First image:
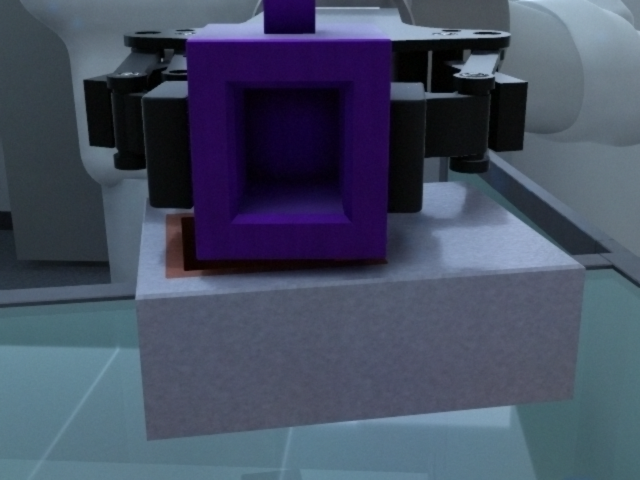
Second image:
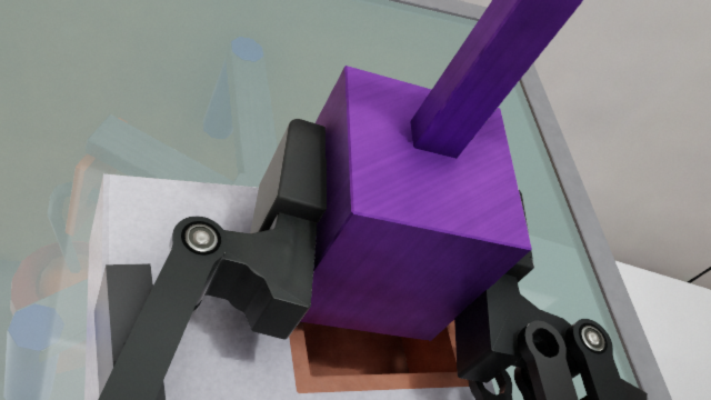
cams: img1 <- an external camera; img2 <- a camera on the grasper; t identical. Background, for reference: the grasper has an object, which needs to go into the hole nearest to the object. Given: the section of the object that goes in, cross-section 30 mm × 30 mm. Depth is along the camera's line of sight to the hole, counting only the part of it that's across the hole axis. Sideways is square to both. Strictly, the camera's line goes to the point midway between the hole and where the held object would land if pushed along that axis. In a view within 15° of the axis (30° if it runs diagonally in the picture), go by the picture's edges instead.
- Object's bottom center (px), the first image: (292,230)
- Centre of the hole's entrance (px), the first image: (267,236)
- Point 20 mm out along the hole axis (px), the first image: (263,128)
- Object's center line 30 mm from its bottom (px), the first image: (290,55)
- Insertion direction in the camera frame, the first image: [0.01, 0.95, 0.32]
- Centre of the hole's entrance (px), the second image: (372,298)
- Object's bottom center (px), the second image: (354,260)
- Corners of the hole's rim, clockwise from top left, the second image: (288,227), (422,235), (458,371), (310,376)
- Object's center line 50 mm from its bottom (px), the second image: (488,84)
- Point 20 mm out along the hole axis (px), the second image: (419,246)
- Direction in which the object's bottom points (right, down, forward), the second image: [-0.38, 0.56, 0.73]
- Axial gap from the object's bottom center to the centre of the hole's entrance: 3 mm
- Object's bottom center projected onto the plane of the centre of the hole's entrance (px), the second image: (348,268)
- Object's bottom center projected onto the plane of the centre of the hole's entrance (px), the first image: (292,246)
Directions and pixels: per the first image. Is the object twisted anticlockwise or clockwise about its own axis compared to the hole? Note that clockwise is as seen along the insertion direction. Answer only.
Clockwise
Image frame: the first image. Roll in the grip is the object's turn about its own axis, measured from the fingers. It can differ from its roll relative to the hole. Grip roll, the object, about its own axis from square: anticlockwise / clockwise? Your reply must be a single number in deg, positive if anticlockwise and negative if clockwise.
5
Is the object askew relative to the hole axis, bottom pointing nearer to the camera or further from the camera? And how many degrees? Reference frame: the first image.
0°
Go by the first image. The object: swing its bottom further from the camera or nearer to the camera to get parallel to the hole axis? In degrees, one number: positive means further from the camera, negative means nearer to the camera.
0
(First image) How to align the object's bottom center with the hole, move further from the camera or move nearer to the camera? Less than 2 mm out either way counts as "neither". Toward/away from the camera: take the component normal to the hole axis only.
Further
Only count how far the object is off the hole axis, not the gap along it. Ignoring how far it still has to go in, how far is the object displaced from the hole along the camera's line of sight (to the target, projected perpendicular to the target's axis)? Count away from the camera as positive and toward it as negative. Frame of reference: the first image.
-6 mm
